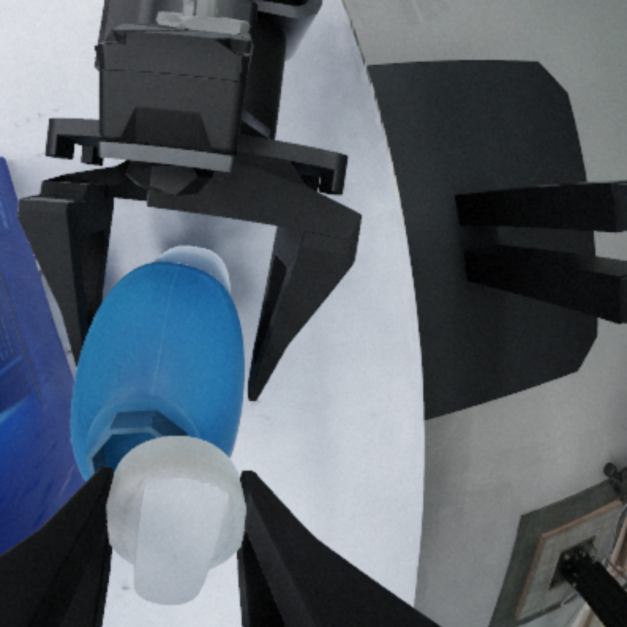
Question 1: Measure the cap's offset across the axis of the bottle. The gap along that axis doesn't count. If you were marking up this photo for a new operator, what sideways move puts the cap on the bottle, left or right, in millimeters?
Left, 10.3 mm
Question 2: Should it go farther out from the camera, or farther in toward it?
Farther in toward the camera, 1.0 mm.
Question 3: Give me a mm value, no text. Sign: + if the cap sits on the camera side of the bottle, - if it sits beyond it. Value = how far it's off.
-1.0
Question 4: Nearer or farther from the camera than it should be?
farther
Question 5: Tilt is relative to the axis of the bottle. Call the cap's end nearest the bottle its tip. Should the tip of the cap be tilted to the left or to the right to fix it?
The tip should be tilted to the right.
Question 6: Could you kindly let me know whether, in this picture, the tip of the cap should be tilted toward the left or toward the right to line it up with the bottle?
The tip should be tilted toward the right.
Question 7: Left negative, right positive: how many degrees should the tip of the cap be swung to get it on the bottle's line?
5.3°
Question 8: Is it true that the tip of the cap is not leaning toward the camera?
No
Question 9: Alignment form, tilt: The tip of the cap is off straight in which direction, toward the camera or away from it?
The tip is off straight by 3.0° toward the camera.
